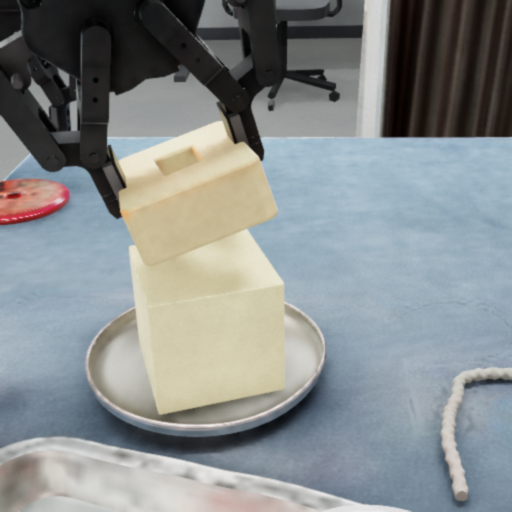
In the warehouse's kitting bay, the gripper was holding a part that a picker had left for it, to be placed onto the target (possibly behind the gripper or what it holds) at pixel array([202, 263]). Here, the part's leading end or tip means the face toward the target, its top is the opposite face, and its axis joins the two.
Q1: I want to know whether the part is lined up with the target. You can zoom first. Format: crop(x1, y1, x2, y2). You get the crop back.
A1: crop(90, 50, 400, 360)
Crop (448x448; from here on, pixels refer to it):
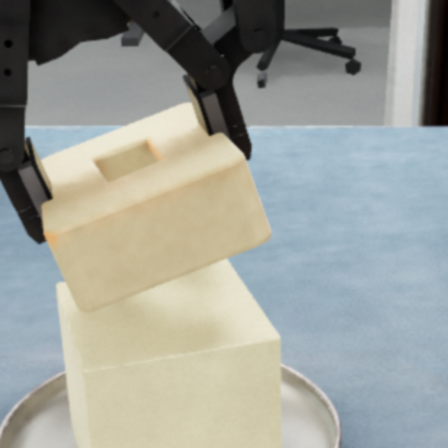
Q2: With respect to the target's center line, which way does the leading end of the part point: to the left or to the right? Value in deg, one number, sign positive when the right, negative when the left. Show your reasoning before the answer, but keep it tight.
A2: Leading end at (158, 233)
30 mm back along its center line: (128, 158)
If it were straight, that would be at (154, 155)
The difference has a component of 25.9 px to the left
At about 2.84 px/mm, that's 25.9 / 2.84 = 9.1 mm
Its top leans asin(9.1 / 30) = 18° that way, so its leading end points to the right
Answer: 18
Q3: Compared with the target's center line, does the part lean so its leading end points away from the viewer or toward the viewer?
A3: toward
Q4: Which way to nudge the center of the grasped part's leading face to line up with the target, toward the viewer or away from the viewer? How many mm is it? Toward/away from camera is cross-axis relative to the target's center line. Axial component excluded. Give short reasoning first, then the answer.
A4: Leading end at (158, 233), target at (162, 307)
Gap along the axis ≈ 26.7 mm
Pushed straight on, it lands at (162, 298)
Its miss has a component of 9.7 px away from the viewer
Scale that way ≈ 1.22 px/mm
Offset = 9.7 / 1.22 = 8.0 mm
Answer: 8.0 mm toward
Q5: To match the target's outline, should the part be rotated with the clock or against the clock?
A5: against
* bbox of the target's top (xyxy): [54, 257, 282, 370]
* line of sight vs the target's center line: 62°
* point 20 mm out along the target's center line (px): (159, 258)
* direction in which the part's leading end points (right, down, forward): [0.33, 0.86, 0.40]
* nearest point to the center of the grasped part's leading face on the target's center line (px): (158, 241)
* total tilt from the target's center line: 18°
